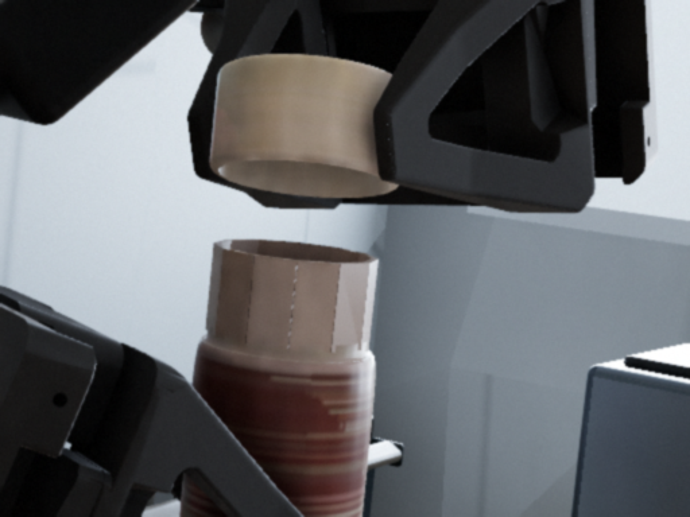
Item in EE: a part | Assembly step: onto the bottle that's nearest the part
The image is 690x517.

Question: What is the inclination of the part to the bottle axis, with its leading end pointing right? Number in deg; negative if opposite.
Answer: -0.1
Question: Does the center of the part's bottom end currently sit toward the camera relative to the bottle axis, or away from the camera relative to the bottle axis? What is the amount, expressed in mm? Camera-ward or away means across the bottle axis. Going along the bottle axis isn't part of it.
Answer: Unclear from this view: somewhere between 8.0 mm toward and 3.0 mm away. A closer look or another angle would help.
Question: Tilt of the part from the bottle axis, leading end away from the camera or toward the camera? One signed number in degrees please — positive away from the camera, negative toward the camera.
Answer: -15.0
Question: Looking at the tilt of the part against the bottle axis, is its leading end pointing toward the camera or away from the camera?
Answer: Toward
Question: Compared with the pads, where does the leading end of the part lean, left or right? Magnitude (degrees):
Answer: 0.0 degrees
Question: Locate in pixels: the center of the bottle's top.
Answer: (296, 250)
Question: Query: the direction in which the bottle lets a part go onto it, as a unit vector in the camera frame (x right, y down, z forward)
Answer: [-0.09, 0.99, 0.12]
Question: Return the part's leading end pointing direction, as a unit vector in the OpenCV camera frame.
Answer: [-0.09, 0.99, -0.14]
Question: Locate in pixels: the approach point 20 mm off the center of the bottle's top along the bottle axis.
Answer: (305, 154)
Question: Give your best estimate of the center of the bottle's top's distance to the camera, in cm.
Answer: 36.7 cm
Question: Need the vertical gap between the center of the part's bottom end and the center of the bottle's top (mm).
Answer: 14.7 mm
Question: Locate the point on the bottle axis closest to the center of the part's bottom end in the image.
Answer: (302, 180)
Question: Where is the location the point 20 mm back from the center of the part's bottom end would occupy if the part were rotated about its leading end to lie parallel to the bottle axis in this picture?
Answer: (313, 83)
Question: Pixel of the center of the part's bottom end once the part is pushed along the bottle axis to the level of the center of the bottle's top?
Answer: (297, 250)
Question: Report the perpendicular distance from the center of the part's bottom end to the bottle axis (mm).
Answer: 0.4 mm
